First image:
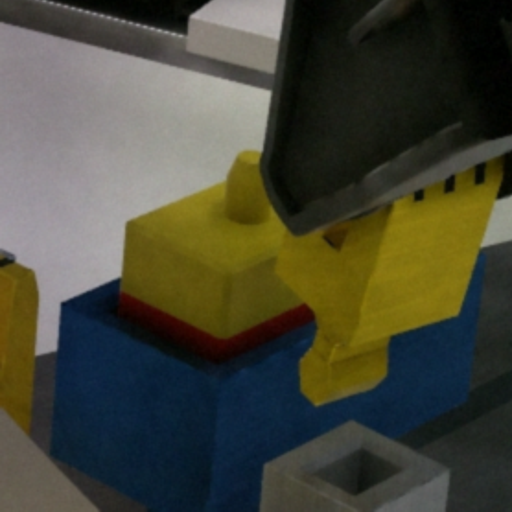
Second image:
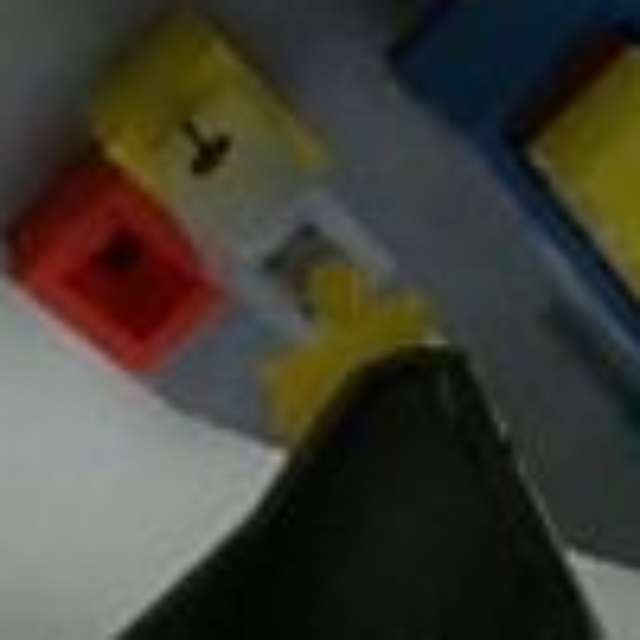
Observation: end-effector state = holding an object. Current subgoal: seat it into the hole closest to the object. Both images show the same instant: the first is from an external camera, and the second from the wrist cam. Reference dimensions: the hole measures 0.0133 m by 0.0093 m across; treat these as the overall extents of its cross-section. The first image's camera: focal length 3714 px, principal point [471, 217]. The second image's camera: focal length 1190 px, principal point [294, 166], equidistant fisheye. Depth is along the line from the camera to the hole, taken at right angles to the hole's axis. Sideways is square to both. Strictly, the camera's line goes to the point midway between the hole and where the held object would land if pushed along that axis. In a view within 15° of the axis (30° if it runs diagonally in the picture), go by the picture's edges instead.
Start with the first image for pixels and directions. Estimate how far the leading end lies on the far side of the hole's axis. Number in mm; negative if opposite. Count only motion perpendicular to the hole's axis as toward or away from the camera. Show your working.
The first image: leading end at [336, 390], hole at [357, 465]
The second image: leading end at [343, 291], hole at [311, 272]
Let g be the gap along the axis, d the offset away from the first image's camera, and s the offset to the right in the first image
s ≈ -4.7 mm
In the first image it looks 11.4 mm out along the axis: 0.87 g + 0.5 d = 11.4
In the second image it looks 1.9 mm across the axis (right is positive): 0.69 d - 0.73 s = 1.9
Solving: g = 14.4 mm, d = -2.2 mm
So: -2.2
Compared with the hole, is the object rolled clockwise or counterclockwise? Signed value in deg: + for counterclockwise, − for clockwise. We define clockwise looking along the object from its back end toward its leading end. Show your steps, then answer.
Across its leading end, its midline runs from [326, 379] to [346, 400]
Matched to the hole, that would run from [324, 380] to [349, 399]
So it's rolled about 11° clockwise
So: -11
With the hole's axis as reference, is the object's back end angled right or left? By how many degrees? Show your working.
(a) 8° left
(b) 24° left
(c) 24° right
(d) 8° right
Leading end at [336, 390]
30 mm back along its center line: [382, 240]
If it were straight, that would be at [355, 219]
The difference has a component of 28.5 px right
At about 6.54 px/mm, that's 28.5 / 6.54 = 4.4 mm
Its back end leans asin(4.4 / 30) = 8° that way, so its leading end points left
So: d
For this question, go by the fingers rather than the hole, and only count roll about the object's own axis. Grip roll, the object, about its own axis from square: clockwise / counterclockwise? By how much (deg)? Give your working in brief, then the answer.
Across its leading end, its midline runs from [326, 379] to [346, 400]
Square in the fingers, that would run from [326, 379] to [347, 400]
So it's rolled about 0°
So: 0°
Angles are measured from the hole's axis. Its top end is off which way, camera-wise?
Toward the camera.
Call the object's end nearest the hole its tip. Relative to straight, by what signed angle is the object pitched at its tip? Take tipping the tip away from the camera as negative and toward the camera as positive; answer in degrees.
-9°
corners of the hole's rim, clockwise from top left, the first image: [303, 468], [361, 438], [411, 463], [354, 493]
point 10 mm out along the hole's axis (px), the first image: [364, 411]
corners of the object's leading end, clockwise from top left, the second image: [306, 270], [341, 252], [378, 310], [344, 328]
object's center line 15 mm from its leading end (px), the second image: [366, 360]
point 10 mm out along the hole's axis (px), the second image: [337, 305]
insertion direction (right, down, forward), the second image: [-0.35, -0.39, 0.85]
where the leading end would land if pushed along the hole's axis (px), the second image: [305, 244]
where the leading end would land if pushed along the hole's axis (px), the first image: [327, 469]
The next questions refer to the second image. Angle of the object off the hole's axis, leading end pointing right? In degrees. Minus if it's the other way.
12
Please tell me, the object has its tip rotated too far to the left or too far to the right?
Too far to the right.
